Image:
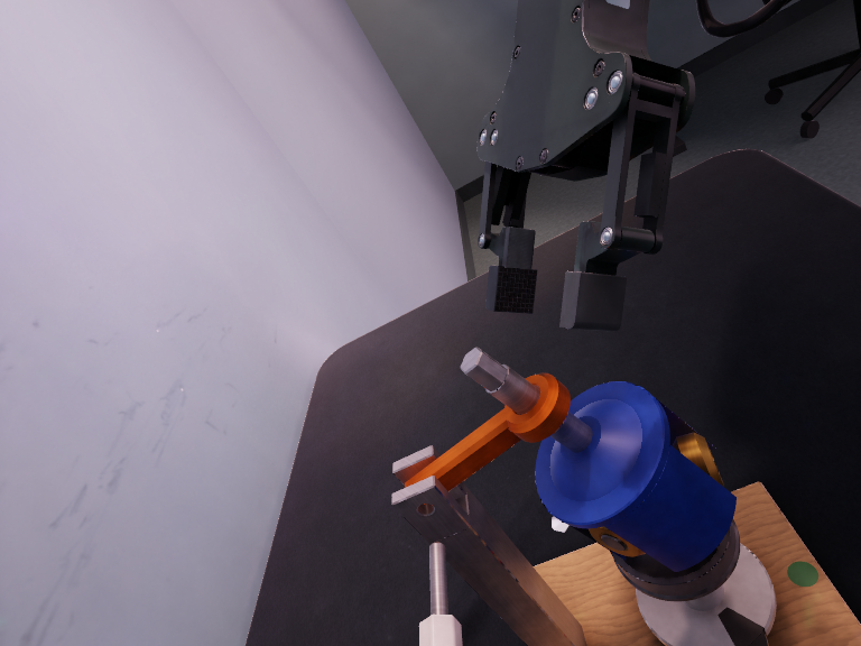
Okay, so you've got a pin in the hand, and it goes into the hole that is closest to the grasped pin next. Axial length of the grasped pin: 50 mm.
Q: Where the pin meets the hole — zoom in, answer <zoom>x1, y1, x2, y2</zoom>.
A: <zoom>380, 460, 540, 620</zoom>
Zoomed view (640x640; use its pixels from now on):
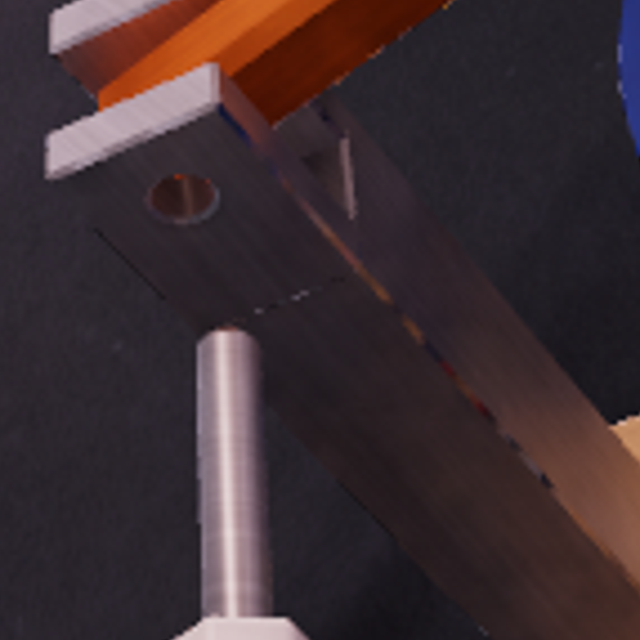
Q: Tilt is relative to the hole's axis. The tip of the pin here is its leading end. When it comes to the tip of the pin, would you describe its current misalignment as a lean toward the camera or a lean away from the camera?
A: Toward
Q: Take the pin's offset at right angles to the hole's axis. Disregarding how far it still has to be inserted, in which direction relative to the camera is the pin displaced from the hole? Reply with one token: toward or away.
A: away
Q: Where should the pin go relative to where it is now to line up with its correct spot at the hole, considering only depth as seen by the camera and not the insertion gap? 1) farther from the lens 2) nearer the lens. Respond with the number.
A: 2
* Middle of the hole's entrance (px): [182, 198]
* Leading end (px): [227, 340]
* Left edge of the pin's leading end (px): [196, 341]
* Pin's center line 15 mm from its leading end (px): [233, 496]
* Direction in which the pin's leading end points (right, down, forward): [-0.03, -0.61, 0.79]
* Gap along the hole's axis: 15 mm
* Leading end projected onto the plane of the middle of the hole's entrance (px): [221, 208]
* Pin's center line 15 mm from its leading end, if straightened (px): [235, 488]
